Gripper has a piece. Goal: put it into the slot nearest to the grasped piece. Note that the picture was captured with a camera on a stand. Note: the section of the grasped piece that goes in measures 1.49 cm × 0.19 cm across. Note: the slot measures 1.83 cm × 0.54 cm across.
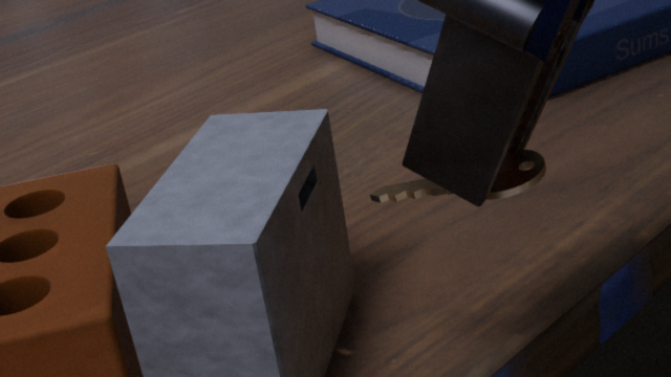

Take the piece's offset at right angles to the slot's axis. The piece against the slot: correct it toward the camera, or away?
away
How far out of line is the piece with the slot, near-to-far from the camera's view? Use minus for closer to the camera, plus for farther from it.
-4.6 mm
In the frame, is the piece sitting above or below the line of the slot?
Below
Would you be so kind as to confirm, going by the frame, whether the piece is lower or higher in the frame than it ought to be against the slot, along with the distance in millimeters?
Lower, 3.0 mm
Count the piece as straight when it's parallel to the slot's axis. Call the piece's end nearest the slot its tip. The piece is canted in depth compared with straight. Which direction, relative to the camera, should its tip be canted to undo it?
Toward the camera
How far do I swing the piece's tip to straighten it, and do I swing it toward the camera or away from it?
5°, toward the camera
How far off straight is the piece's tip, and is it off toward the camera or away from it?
5°, away from the camera
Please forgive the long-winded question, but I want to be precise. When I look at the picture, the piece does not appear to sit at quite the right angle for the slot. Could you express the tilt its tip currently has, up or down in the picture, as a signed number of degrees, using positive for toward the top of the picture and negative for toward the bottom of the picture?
-8°
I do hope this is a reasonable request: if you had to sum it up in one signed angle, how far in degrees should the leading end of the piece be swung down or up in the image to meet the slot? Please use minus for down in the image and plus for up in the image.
+8°
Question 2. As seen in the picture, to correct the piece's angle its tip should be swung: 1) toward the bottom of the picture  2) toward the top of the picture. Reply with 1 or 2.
2
